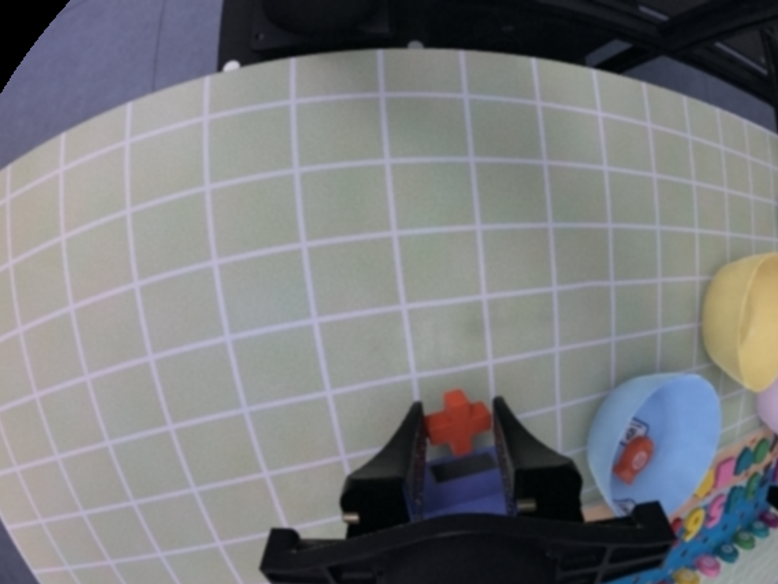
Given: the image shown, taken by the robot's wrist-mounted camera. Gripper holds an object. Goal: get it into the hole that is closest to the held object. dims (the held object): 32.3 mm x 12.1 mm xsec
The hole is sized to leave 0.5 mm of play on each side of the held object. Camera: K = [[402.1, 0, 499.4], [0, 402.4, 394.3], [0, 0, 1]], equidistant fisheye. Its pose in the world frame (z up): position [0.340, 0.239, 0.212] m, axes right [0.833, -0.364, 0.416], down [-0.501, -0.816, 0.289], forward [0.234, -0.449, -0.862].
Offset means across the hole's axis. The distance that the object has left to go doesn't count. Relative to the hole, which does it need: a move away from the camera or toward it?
toward
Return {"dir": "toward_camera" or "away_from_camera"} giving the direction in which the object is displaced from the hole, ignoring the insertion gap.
{"dir": "away_from_camera"}
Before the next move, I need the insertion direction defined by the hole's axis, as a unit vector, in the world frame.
[-0.34, -0.90, -0.27]
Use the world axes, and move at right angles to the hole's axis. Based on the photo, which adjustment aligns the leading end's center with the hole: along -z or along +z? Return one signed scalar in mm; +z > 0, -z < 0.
6.7
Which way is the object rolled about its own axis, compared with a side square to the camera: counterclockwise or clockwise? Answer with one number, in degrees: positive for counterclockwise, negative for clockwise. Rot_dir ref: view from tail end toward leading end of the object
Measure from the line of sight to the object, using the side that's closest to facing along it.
16
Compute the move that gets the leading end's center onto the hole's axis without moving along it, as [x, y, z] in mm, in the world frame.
[-1.2, -1.6, 6.7]
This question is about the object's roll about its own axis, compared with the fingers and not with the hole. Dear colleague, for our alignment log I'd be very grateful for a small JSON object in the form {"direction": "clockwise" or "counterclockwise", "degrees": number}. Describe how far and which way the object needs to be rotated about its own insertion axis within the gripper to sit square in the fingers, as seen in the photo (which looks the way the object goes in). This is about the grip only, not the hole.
{"direction": "clockwise", "degrees": 17}
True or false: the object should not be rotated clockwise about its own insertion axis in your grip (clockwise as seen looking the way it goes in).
False
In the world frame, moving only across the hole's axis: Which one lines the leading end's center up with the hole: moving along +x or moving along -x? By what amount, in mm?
-x, 1.2 mm
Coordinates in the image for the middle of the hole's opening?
(463, 467)
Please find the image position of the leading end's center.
(460, 448)
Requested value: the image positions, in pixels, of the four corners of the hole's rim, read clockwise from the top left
(429, 466), (488, 452), (497, 467), (437, 483)
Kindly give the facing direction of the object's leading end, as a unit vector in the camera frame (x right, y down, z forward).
[0.00, 0.82, 0.58]
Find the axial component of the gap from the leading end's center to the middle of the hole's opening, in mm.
7.4 mm
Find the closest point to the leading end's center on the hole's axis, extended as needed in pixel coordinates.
(463, 456)
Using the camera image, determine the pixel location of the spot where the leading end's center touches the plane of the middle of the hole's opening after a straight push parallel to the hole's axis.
(460, 458)
